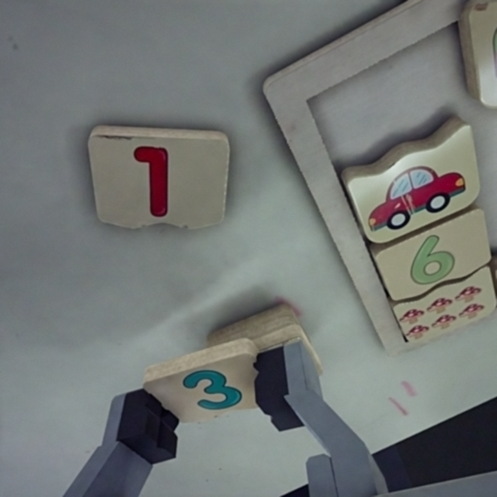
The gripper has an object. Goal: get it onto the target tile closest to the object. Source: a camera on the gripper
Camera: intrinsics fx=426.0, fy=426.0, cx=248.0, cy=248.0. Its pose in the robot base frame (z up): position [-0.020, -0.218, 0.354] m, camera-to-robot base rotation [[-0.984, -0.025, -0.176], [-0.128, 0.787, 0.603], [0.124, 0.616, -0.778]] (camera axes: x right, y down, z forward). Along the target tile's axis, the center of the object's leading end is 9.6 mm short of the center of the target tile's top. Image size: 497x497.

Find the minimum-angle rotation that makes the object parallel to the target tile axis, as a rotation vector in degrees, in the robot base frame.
[2, -5, 0]
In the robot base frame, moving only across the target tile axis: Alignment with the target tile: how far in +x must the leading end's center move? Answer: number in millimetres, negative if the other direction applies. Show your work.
Move right ≈ 18.4 mm, along [-0.98, -0.20, 0.00]
Move away from the camera ≈ 17.3 mm, along [-0.20, 0.98, 0.00]
x: 18.4 × -0.98 + 17.3 × -0.2 = -21.5 mm
Answer: -21.5
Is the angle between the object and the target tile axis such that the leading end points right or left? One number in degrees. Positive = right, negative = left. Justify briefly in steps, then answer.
Leading end at [214, 376]
10 mm back along its center line: [213, 405]
If it were straight, that would be at [216, 405]
The difference has a component of 2.8 px left
At about 3.37 px/mm, that's 2.8 / 3.37 = 0.8 mm
Its tail end leans asin(0.8 / 10) = 5° that way, so its leading end points right
Answer: 5
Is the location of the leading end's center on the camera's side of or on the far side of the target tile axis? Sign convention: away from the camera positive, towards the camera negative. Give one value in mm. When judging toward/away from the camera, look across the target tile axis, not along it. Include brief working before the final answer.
Leading end at [214, 376], target tile at [269, 374]
Gap along the axis ≈ 9.6 mm
Pushed straight on, it lands at [212, 352]
Its miss has a component of 30.5 px towards the camera
Scale that way ≈ 1.76 px/mm
Offset = 30.5 / 1.76 = 17.3 mm
Answer: -17.3
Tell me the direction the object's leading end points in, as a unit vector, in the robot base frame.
[-0.08, -0.03, -1.00]
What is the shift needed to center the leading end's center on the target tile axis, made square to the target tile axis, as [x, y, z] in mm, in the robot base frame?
[-21.5, 13.3, 0.0]
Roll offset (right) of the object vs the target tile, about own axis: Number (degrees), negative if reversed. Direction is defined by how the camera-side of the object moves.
2
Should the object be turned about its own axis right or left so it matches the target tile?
left
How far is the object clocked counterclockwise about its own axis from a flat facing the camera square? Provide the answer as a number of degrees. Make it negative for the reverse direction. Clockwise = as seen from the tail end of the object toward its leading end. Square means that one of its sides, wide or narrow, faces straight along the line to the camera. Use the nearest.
26
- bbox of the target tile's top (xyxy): [211, 339, 322, 403]
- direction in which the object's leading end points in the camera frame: [-0.04, -0.64, 0.77]
